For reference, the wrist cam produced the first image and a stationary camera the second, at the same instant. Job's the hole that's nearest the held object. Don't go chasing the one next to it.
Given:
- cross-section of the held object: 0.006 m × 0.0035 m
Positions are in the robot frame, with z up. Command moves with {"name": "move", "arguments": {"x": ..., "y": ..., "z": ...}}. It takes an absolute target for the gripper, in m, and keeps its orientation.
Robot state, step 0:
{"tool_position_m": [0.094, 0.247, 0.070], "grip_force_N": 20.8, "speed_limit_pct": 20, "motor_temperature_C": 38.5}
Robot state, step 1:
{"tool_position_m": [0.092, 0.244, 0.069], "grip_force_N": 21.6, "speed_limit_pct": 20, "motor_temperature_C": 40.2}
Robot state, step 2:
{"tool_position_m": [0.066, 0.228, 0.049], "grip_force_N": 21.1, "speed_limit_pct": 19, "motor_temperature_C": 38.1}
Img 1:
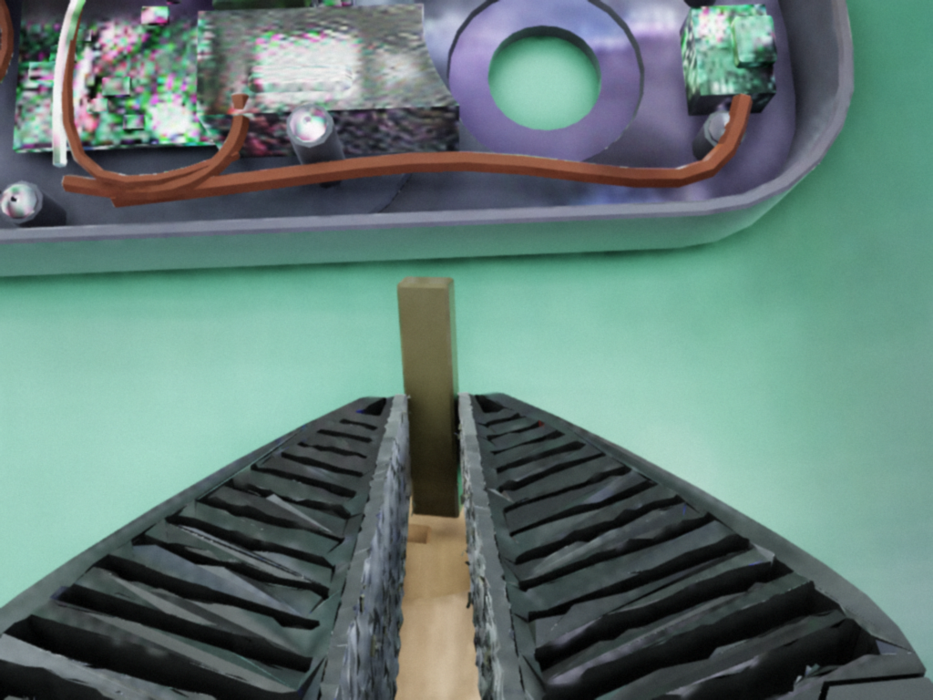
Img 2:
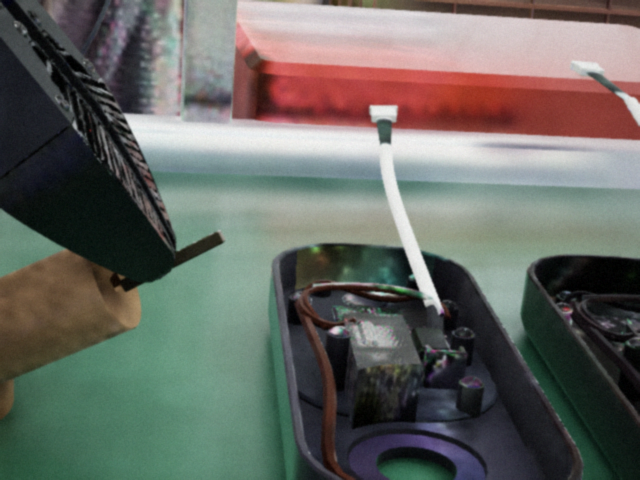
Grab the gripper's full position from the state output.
[0.066, 0.228, 0.049]
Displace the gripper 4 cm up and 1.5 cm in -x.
{"name": "move", "arguments": {"x": 0.051, "y": 0.228, "z": 0.089}}
